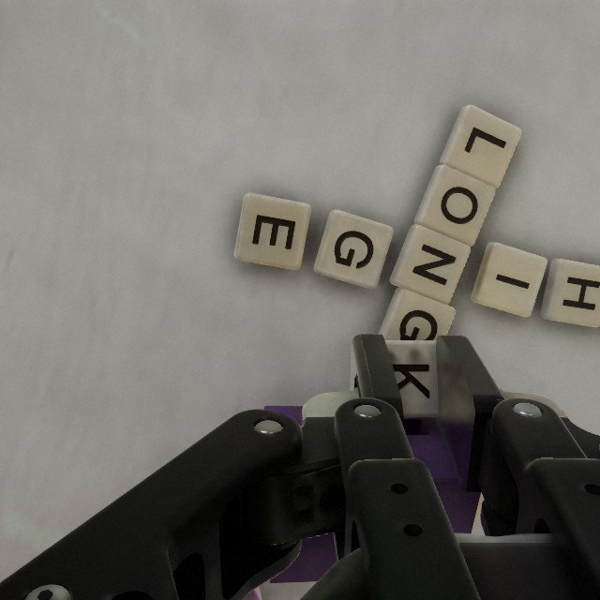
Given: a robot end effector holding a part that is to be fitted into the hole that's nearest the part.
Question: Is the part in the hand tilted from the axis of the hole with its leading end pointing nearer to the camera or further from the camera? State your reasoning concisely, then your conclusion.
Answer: If it were straight, the part would be seen about 62° from end-on
It's seen about 89° from end-on
Its back end leans 89 - 62 = 27° further from the camera, so its leading end points nearer to the camera
Answer: Nearer

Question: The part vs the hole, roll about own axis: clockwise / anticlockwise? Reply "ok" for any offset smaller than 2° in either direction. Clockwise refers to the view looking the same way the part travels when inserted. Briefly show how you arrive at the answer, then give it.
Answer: Across its leading end, its midline runs from [367, 417] to [444, 417]
Matched to the hole, that would run from [369, 417] to [441, 417]
So it's rolled about 13° clockwise
Answer: Clockwise

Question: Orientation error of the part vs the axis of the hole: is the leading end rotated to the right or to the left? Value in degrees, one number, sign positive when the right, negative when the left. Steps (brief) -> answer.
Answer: Leading end at [405, 417]
10 mm back along its center line: [405, 377]
If it were straight, that would be at [412, 381]
The difference has a component of 8.1 px to the left
At about 4.07 px/mm, that's 8.1 / 4.07 = 2.0 mm
Its back end leans asin(2.0 / 10) = 12° that way, so its leading end points to the right
Answer: 12

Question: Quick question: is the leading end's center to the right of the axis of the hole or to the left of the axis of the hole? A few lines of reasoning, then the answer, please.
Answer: Leading end at [405, 417], hole at [385, 426]
Gap along the axis ≈ 3.5 mm
Pushed straight in, it lands at [403, 429]
Its miss has a component of 18.4 px to the right
Scale that way ≈ 4.01 px/mm
Offset = 18.4 / 4.01 = 4.6 mm
Answer: Right

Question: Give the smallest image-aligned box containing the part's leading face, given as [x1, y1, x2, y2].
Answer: [366, 416, 446, 417]

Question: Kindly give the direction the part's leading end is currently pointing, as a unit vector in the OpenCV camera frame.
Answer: [0.00, 0.99, -0.15]

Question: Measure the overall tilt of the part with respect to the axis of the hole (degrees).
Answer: 29°
